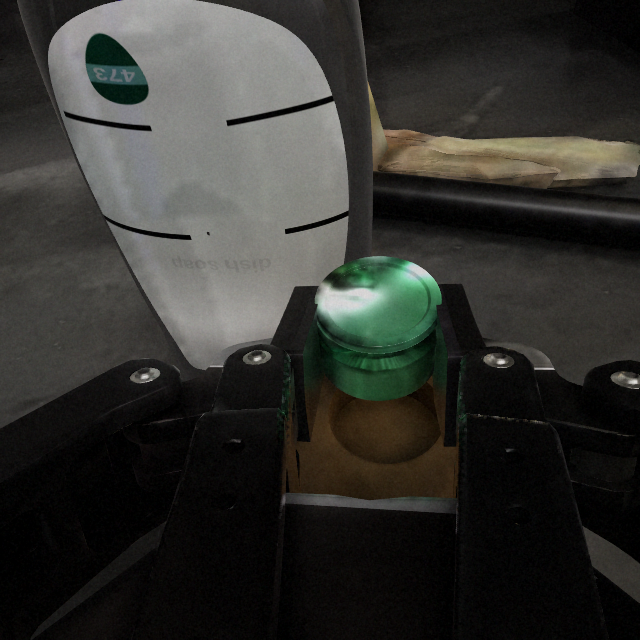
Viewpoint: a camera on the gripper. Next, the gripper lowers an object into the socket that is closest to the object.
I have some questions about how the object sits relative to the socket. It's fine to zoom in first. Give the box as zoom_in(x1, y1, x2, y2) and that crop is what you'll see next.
zoom_in(240, 210, 540, 510)
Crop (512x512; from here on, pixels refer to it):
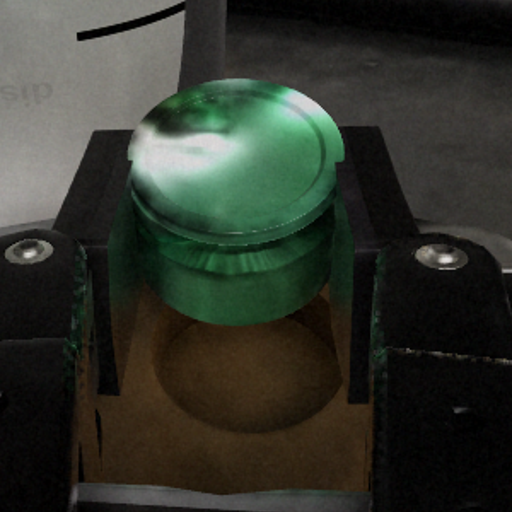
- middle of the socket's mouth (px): (248, 345)
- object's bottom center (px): (235, 242)
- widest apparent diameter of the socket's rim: 198 px
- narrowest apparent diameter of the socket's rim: 163 px
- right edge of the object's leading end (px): (338, 240)
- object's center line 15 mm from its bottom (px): (233, 174)
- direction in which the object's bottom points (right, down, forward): [0.10, 0.67, 0.74]
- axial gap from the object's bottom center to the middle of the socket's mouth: 23.5 mm
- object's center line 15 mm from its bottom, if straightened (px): (233, 170)
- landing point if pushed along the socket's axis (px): (237, 334)

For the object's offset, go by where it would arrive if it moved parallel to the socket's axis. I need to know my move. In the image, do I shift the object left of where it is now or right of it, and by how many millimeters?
Right of it, 1.8 mm

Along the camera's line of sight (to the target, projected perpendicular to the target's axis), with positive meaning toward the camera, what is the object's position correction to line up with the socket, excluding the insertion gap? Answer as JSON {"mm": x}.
{"mm": 2.2}

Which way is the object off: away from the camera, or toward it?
away

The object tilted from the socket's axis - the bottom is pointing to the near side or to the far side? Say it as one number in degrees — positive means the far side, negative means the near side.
+3.0
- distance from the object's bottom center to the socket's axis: 2.8 mm
